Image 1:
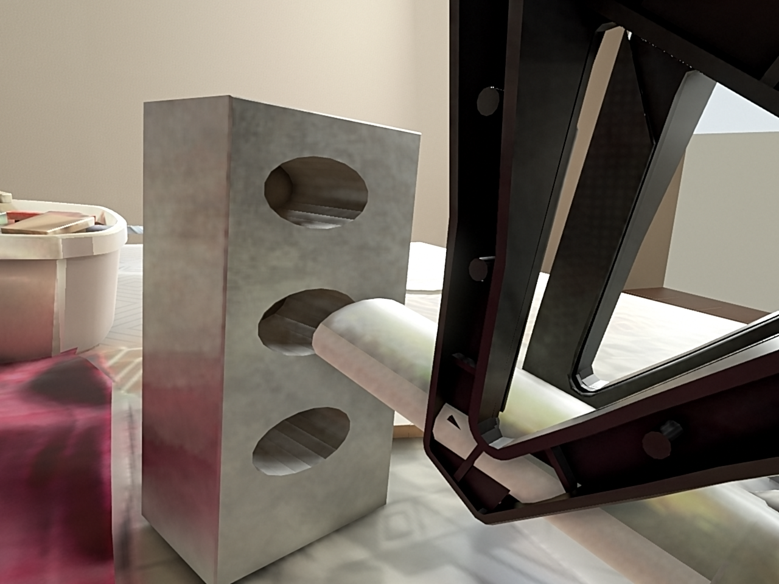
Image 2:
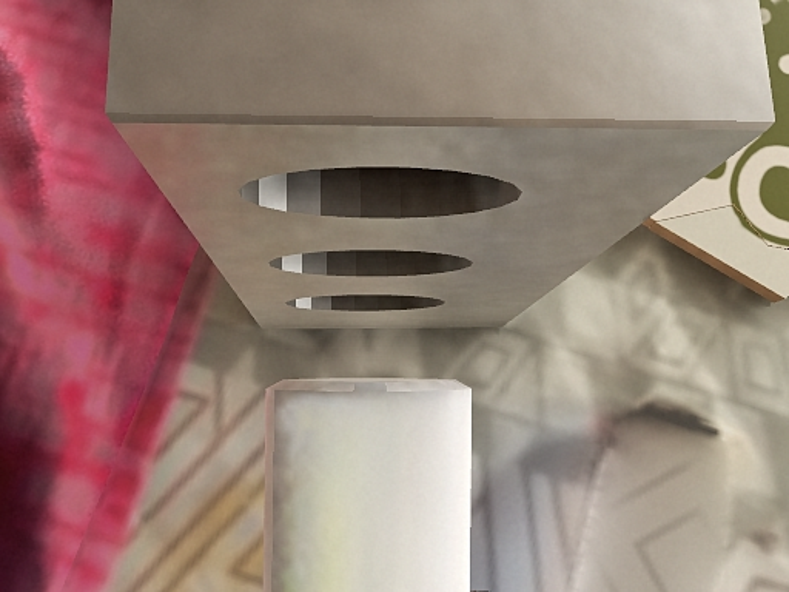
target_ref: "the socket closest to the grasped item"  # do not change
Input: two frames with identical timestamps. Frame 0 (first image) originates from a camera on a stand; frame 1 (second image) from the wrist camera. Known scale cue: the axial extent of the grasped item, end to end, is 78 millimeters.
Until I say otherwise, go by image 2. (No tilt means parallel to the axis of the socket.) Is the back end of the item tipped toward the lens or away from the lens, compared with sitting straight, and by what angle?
Away from the lens, 10°
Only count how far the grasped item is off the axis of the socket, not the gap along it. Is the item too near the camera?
Yes
